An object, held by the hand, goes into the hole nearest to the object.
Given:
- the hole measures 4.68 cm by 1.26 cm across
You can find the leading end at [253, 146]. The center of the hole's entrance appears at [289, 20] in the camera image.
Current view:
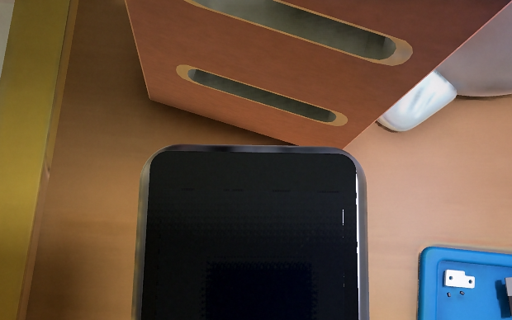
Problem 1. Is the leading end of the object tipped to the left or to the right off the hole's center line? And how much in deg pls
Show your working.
Leading end at [253, 146]
30 mm back along its center line: [250, 297]
If it were straight, that would be at [210, 291]
The difference has a component of 40.5 px to the right
At about 5.18 px/mm, that's 40.5 / 5.18 = 7.8 mm
Its back end leans asin(7.8 / 30) = 15° that way, so its leading end points to the left
So: Left, 15°
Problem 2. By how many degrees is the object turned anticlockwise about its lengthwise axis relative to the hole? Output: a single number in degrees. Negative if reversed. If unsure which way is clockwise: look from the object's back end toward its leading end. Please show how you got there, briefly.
Across its leading end, its midline runs from [159, 145] to [348, 147]
Matched to the hole, that would run from [158, 142] to [346, 150]
So it's rolled about 7° anticlockwise
So: +7
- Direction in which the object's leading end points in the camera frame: [0.02, -0.98, 0.21]
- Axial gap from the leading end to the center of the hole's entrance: 28.6 mm
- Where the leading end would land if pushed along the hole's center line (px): [291, 21]
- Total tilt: 15°
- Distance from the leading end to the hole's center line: 0.5 mm
